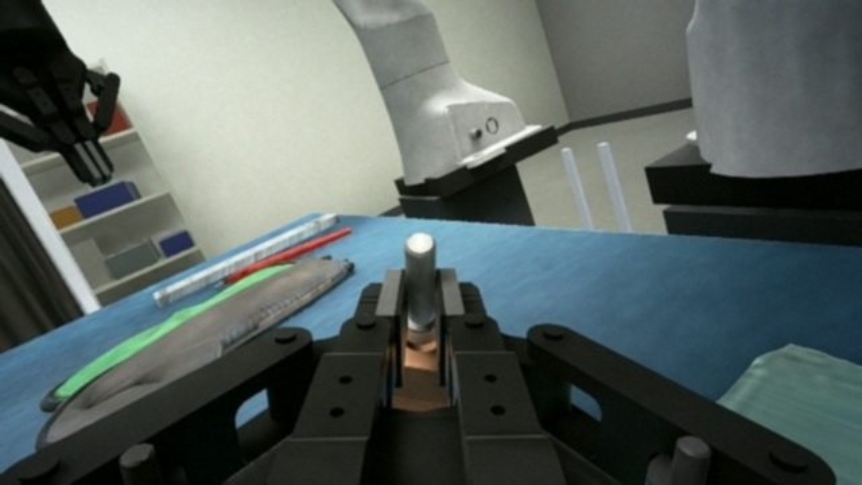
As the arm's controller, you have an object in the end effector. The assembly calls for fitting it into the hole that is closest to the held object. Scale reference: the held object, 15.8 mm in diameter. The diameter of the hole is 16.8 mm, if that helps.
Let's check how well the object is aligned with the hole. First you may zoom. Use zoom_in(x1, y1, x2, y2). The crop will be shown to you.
zoom_in(320, 190, 520, 390)
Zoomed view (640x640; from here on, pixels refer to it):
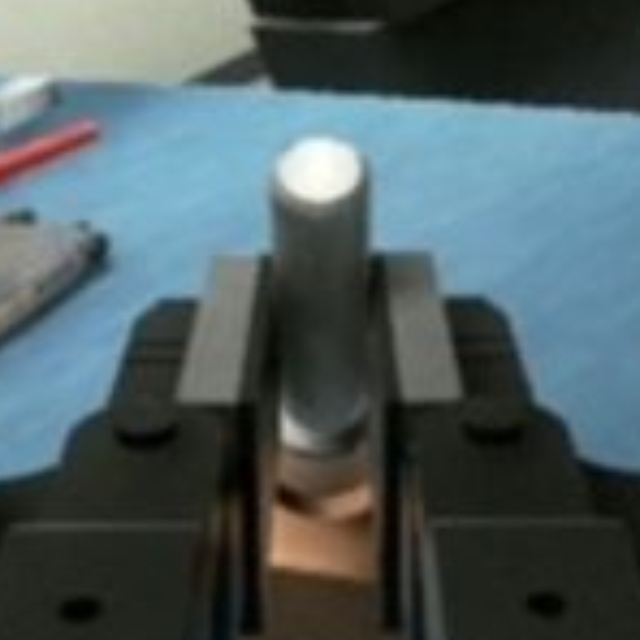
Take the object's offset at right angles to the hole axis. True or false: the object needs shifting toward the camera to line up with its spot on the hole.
False
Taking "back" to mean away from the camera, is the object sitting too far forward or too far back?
too far forward
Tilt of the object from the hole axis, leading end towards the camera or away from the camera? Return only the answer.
away
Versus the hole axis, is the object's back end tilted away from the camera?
no
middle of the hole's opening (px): [325, 464]
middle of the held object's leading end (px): [325, 441]
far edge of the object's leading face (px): [324, 384]
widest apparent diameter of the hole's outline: 139 px
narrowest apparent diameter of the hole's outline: 105 px
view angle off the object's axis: 31°
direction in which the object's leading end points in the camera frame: [0.00, 0.65, 0.76]
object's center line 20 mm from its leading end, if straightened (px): [324, 317]
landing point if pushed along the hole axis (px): [325, 476]
